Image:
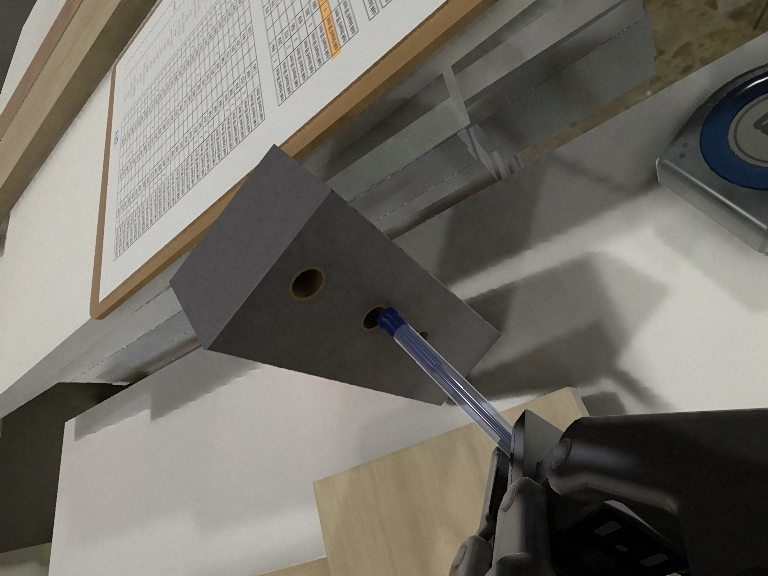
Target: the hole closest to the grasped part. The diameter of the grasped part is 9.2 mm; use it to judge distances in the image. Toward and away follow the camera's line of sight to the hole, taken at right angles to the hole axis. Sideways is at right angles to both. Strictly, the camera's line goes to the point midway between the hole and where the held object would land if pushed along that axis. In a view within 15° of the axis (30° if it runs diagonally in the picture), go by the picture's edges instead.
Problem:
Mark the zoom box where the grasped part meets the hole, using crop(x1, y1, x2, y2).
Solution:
crop(330, 270, 440, 380)
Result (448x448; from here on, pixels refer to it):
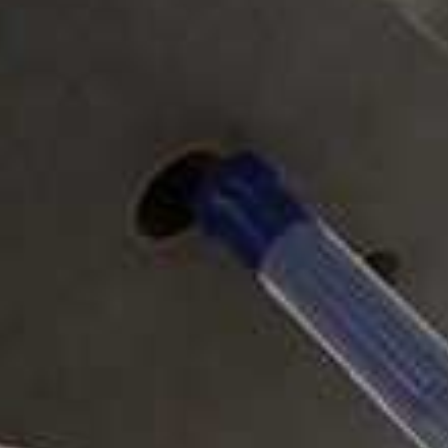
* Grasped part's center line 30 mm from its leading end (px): (435, 396)
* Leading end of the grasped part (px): (229, 189)
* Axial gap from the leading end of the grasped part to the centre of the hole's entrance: 1.2 mm
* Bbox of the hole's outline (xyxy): [136, 149, 226, 240]
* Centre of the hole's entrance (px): (182, 195)
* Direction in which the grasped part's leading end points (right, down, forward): [-0.58, -0.55, 0.60]
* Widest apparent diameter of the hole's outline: 113 px
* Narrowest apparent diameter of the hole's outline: 63 px
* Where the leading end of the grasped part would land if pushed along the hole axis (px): (221, 182)
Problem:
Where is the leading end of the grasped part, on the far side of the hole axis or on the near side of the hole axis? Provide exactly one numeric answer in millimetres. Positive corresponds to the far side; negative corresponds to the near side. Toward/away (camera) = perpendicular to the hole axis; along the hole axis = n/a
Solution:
3.2
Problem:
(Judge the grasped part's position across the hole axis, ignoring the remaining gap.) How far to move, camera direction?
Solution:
3.2 mm toward the camera.
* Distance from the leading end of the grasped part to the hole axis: 4.8 mm
